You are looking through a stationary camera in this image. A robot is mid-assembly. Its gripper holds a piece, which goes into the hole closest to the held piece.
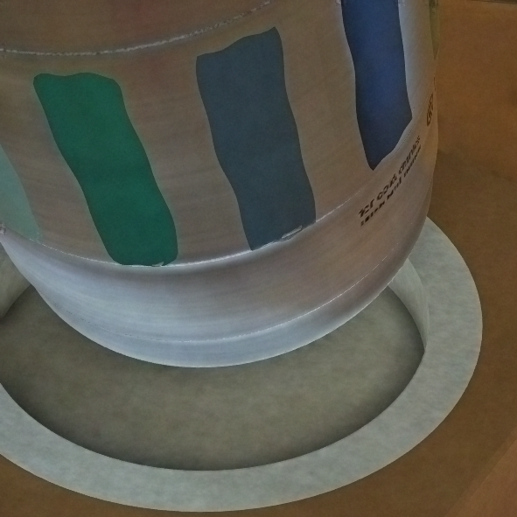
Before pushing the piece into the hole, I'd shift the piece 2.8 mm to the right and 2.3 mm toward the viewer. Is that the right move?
Not yet. That move goes the wrong way. Tilt the piece's upper end 10 deg to the right and 15 deg away from the viewer, pivoting on its lower end. Move the piece 2.8 mm to the left and 2.3 mm toward the viewer. Then push it straight in.
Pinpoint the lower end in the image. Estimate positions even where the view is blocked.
[224, 191]
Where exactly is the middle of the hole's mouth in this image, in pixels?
[207, 313]
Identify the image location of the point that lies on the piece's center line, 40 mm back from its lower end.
[175, 27]
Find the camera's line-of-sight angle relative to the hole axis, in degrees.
49 deg
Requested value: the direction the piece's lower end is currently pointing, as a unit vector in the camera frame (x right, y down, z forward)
[0.10, 0.53, 0.84]
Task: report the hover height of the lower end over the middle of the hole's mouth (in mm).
23.1 mm
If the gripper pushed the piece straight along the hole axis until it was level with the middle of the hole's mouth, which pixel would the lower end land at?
[225, 303]
